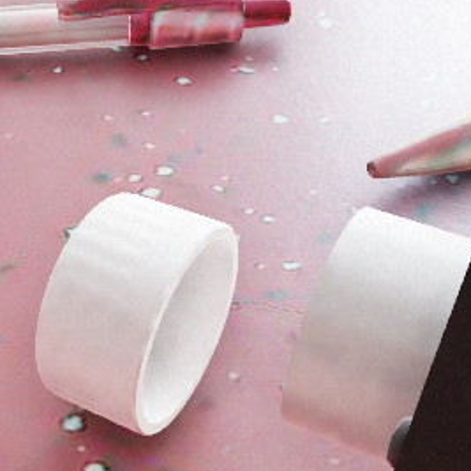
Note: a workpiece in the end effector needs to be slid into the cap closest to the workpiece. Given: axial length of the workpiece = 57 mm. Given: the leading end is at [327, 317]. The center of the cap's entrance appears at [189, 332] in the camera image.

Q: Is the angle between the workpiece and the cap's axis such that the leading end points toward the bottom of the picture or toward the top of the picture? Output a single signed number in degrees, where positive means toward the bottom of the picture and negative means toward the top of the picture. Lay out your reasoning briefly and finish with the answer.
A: Leading end at [327, 317]
10 mm back along its center line: [412, 347]
If it were straight, that would be at [412, 348]
The difference has a component of 1.5 px toward the top of the picture
At about 9.09 px/mm, that's 1.5 / 9.09 = 0.2 mm
Its tail end leans asin(0.2 / 10) = 1° that way, so its leading end points toward the bottom of the picture
Answer: 1
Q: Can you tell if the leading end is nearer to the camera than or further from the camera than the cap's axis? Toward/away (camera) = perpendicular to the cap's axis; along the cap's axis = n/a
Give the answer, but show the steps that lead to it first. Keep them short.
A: Leading end at [327, 317], cap at [189, 332]
Gap along the axis ≈ 19.1 mm
Pushed straight in, it lands at [179, 262]
Its miss has a component of 34.3 px nearer to the camera
Scale that way ≈ 2.4 px/mm
Offset = 34.3 / 2.4 = 14.3 mm
Answer: Nearer
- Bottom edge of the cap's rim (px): [153, 423]
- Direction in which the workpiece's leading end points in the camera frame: [-0.86, -0.36, 0.36]
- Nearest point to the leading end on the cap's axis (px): [322, 385]
